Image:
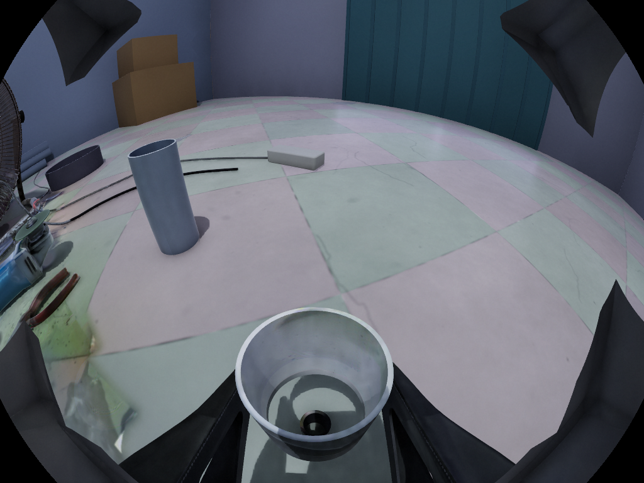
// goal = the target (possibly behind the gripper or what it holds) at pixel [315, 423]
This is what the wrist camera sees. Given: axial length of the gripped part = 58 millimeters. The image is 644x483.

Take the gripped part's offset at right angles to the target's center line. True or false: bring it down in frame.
True

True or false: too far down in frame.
False

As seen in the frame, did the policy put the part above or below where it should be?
Above

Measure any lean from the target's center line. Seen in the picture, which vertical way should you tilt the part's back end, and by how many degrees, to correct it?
Down, 5°

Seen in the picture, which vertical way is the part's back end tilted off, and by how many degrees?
Up, 5°

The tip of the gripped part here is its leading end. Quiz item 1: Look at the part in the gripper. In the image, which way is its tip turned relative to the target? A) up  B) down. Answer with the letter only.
B
